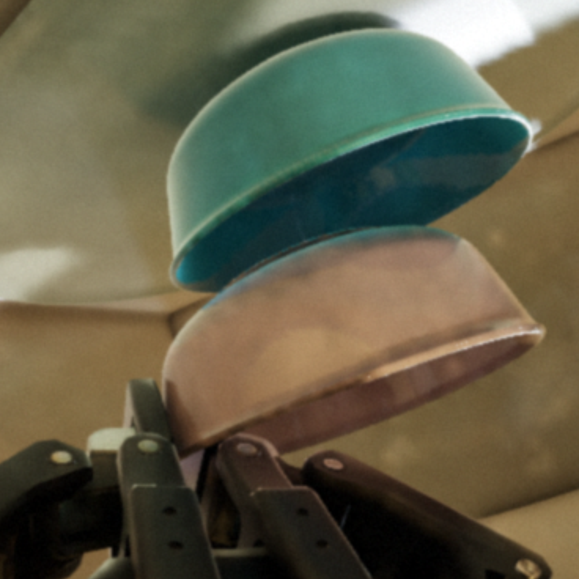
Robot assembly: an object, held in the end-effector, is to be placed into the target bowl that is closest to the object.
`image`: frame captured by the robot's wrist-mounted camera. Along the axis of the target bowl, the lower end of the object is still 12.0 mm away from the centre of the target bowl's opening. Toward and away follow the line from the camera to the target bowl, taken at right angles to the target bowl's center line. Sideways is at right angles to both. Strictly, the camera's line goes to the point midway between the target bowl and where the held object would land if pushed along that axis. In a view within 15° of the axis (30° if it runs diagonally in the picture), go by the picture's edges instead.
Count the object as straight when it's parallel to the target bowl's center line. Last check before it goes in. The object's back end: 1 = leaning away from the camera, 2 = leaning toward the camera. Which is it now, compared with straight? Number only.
2
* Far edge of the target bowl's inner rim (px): (363, 252)
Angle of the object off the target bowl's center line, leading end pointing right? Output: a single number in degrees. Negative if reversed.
-1
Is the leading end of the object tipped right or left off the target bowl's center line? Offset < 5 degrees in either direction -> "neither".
neither
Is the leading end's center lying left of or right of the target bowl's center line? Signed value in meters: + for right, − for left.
-0.0213
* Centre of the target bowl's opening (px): (357, 217)
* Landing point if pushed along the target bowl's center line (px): (293, 246)
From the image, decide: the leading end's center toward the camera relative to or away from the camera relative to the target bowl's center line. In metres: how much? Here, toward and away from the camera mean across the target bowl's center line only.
Away, 0.0028 m
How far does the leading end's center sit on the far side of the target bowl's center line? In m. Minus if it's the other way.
0.0028
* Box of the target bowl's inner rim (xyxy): [177, 116, 525, 291]
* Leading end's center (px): (308, 283)
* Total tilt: 9 degrees
